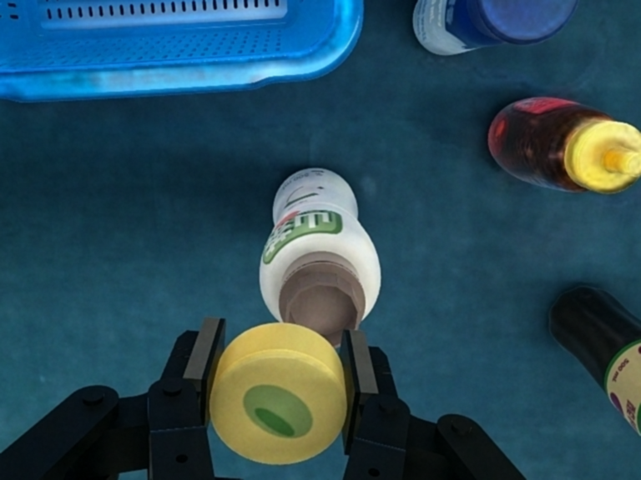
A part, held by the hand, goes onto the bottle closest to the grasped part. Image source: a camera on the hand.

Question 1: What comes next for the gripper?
Swing the part's rear end 4° towards the camera, pivoting on its leading end. Move the part 16 mm right and 14 mm away from the camera. Then slide it straight on.

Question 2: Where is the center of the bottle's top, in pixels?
(322, 317)

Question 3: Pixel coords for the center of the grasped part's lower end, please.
(280, 376)

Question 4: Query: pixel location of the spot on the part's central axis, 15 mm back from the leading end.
(278, 405)

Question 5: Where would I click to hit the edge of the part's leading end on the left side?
(217, 377)

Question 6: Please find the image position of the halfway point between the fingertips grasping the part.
(282, 356)

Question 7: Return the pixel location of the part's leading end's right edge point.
(343, 375)

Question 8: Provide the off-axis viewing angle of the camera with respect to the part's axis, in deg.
34°

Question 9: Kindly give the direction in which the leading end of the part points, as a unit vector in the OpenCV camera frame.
[-0.03, -0.36, 0.93]

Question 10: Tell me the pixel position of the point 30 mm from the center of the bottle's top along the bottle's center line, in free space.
(325, 347)

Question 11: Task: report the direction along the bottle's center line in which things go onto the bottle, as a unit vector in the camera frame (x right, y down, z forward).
[-0.03, -0.28, 0.96]

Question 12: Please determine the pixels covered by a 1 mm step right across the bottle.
2.2

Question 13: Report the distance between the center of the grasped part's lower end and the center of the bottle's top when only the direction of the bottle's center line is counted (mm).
78 mm

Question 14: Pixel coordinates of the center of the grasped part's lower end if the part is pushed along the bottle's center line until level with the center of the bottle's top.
(287, 287)

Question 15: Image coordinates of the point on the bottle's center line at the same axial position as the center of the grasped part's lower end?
(330, 415)

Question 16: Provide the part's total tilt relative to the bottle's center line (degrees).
4°
